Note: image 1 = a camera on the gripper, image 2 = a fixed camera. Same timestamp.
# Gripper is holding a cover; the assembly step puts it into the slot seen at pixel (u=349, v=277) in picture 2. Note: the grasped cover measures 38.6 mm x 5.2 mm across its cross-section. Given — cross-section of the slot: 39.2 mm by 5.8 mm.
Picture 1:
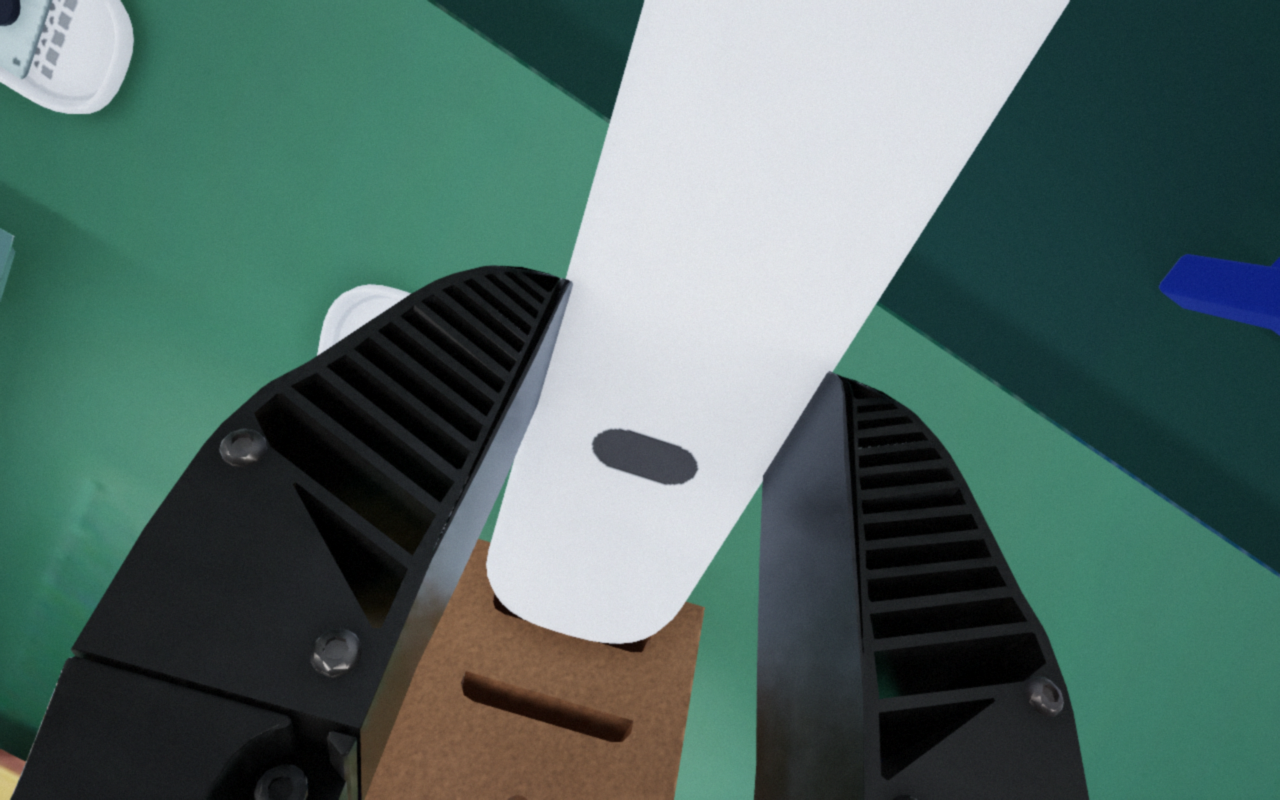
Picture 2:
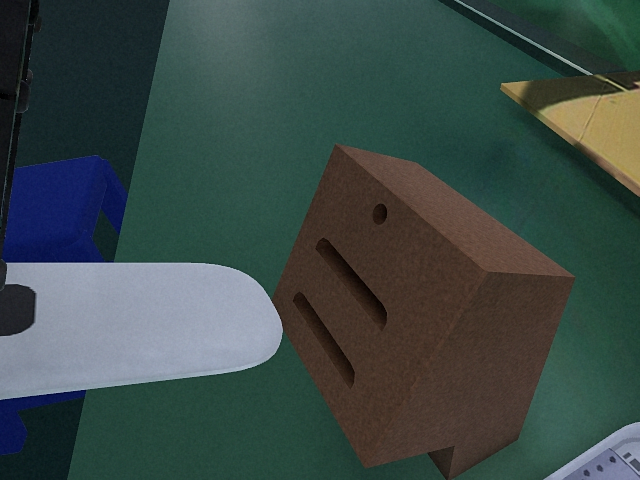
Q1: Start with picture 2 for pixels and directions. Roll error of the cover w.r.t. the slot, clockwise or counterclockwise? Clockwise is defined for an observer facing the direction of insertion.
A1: counterclockwise
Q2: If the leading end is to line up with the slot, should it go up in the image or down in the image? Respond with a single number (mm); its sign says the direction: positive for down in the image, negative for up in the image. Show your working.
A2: Leading end at [273, 306], slot at [349, 277]
Gap along the axis ≈ 22.2 mm
Pushed straight in, it lands at [340, 306]
Its miss has a component of 28.7 px down in the image
Scale that way ≈ 3.48 px/mm
Offset = 28.7 / 3.48 = 8.2 mm
Answer: -8.2
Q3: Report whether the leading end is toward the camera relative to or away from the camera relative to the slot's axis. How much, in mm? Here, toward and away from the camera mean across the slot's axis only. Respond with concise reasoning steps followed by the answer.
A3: Picture 2: leading end at [273, 306], slot at [349, 277]
Picture 1: leading end at [564, 627], slot at [546, 708]
Let g be the gap along the axis, d the offset away from picture 2's camera, and s the offset downward in picture 2
s ≈ 8.2 mm
In picture 2 it looks 19.6 mm out along the axis: 0.78 g + 0.62 d - 0.02 s = 19.6
In picture 1 it looks -2.7 mm across the axis (right is positive): 0.73 d - 0.68 s = -2.7
Solving: g = 22.2 mm, d = 3.9 mm
Answer: 3.9 mm away
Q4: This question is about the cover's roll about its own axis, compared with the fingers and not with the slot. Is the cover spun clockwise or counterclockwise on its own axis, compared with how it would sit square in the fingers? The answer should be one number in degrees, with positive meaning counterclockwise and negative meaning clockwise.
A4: +1
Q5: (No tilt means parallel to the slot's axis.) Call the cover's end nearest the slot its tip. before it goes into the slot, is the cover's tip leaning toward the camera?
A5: yes
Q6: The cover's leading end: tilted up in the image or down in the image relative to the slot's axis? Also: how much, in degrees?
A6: 3 deg up
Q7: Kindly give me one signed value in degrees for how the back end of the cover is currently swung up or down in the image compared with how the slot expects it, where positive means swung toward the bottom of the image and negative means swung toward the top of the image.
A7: +3°
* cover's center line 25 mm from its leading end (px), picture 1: [594, 561]
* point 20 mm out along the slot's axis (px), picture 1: [559, 674]
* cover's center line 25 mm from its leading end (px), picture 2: [178, 311]
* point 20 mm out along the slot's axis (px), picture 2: [289, 275]
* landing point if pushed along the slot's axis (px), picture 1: [549, 667]
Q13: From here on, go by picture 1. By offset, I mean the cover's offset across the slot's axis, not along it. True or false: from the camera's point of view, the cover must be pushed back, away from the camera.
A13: False
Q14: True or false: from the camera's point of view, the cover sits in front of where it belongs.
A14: False
